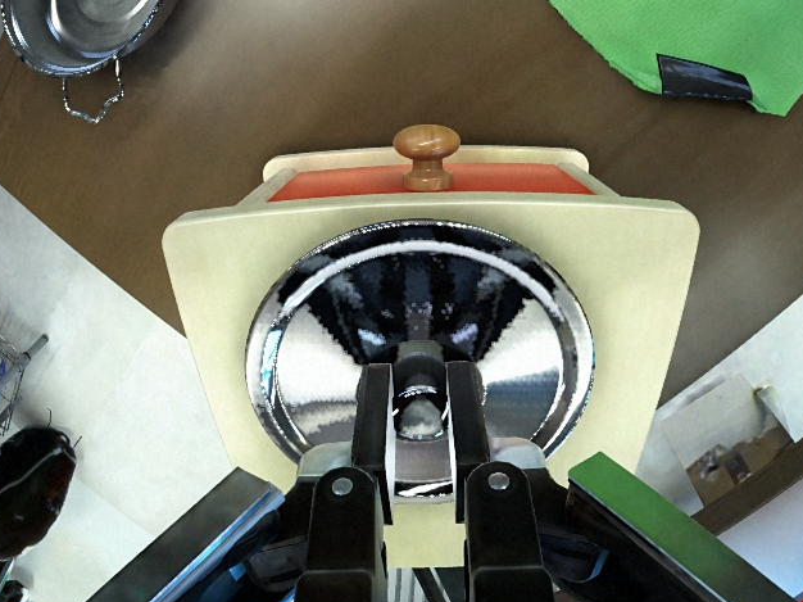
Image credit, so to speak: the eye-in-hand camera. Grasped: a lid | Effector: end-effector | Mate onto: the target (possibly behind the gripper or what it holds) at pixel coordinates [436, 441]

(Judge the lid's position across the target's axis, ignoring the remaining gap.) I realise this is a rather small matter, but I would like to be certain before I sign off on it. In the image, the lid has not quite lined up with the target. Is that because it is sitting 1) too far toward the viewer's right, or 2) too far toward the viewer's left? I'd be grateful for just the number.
2

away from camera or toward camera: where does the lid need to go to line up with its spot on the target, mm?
away from camera, 27.6 mm
